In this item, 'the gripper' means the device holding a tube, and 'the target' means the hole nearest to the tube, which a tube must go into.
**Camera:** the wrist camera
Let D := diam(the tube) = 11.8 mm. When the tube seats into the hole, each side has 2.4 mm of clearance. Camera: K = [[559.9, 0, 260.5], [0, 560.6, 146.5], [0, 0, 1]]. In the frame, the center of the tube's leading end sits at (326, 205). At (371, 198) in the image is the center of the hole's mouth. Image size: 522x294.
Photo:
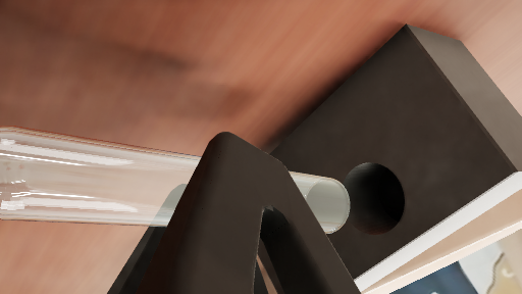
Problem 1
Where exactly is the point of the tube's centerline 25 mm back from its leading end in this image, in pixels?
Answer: (247, 197)
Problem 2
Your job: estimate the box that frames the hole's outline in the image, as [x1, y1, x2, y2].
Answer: [340, 162, 404, 234]
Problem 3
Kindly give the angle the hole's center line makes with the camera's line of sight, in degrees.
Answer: 30
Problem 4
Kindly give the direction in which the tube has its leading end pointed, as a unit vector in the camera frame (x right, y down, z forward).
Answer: [0.64, 0.14, 0.75]
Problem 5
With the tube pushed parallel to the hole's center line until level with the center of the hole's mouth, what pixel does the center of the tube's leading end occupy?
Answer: (363, 198)
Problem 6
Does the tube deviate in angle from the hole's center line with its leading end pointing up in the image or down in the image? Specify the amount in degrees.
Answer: 9° down
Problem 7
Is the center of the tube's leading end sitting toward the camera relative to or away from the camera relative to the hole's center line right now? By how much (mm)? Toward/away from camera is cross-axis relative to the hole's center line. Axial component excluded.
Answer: 2 mm away
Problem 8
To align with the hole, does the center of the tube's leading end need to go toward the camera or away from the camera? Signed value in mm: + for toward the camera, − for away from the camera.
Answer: 2
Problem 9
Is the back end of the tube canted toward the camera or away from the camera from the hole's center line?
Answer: toward
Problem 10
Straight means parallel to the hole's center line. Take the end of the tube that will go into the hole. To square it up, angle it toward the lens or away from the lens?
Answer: Toward the lens
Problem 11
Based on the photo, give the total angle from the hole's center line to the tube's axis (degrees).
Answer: 9
